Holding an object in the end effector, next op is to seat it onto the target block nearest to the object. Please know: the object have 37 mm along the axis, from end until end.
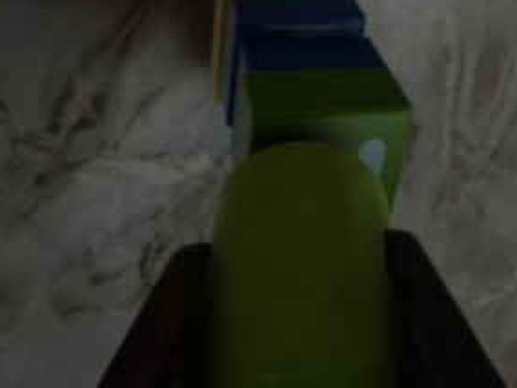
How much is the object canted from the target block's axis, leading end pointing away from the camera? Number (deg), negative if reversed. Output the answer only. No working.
+3

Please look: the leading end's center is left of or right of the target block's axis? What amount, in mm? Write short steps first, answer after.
Leading end at [301, 207], target block at [327, 179]
Gap along the axis ≈ 5.2 mm
Pushed straight on, it lands at [295, 185]
Its miss has a component of 32.9 px left
Scale that way ≈ 5.77 px/mm
Offset = 32.9 / 5.77 = 5.7 mm
So: left, 5.7 mm

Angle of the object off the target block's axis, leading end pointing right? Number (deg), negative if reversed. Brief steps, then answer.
Leading end at [301, 207]
20 mm back along its center line: [303, 314]
If it were straight, that would be at [332, 311]
The difference has a component of 28.5 px left
At about 7.33 px/mm, that's 28.5 / 7.33 = 3.9 mm
Its back end leans asin(3.9 / 20) = 11° that way, so its leading end points right
So: +11

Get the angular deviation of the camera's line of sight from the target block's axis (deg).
44°

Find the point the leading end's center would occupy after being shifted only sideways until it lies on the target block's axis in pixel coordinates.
[335, 201]
